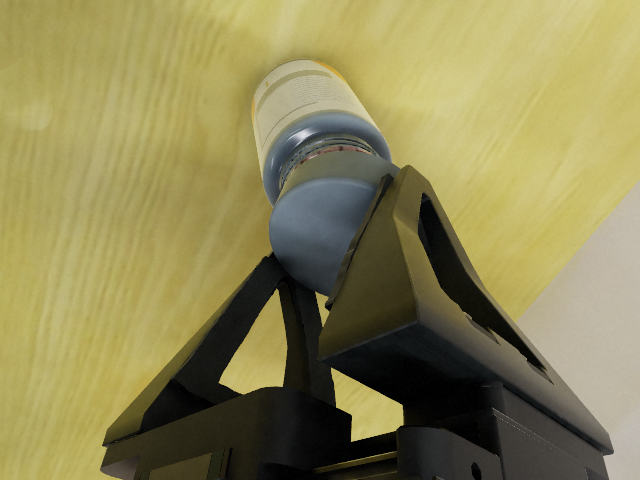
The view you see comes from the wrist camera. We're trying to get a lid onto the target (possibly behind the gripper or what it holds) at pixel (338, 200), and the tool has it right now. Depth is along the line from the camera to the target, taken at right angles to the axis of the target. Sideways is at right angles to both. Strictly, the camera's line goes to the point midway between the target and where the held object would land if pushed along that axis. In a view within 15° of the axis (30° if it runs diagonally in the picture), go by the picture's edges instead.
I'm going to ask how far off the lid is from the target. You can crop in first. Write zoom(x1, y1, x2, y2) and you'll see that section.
zoom(250, 90, 470, 310)
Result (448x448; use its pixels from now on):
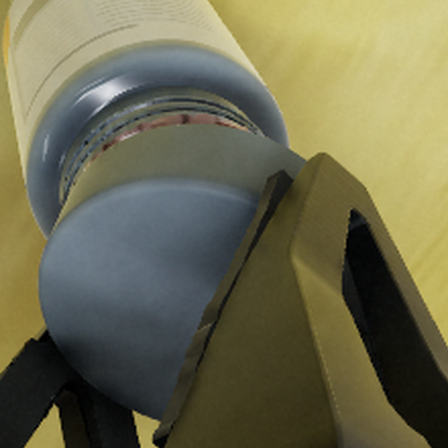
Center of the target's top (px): (179, 224)
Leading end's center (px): (209, 258)
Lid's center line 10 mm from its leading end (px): (198, 295)
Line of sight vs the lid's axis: 38 deg
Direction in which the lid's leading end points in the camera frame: [0.23, -0.63, 0.74]
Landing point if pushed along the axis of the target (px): (195, 224)
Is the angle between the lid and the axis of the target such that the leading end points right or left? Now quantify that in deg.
24 deg right
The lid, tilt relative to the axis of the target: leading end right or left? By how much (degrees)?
24 deg right
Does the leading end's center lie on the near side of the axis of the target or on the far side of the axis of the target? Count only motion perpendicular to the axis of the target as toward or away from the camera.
Far side
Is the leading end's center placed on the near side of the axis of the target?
No
